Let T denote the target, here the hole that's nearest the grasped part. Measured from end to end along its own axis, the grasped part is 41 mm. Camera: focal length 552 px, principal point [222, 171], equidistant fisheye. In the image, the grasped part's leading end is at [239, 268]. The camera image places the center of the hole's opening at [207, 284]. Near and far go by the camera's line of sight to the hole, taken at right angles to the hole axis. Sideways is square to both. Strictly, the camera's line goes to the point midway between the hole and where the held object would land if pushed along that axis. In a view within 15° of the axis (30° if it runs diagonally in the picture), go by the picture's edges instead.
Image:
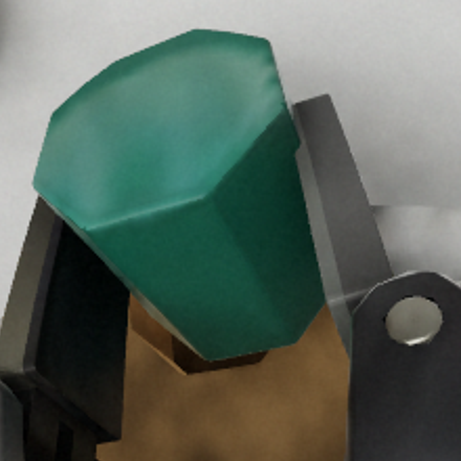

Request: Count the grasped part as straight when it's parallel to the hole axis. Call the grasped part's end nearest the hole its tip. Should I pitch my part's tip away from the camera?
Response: Yes.

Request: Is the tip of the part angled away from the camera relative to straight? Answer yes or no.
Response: no
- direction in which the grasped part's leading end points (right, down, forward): [0.35, 0.66, 0.66]
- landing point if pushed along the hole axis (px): [255, 293]
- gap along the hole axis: 11.9 mm

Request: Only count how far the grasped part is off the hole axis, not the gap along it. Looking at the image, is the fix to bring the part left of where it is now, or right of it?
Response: The fix is to bring it left.

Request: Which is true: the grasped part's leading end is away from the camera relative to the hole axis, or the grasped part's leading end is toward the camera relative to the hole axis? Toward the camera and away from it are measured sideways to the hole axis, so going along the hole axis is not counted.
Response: toward
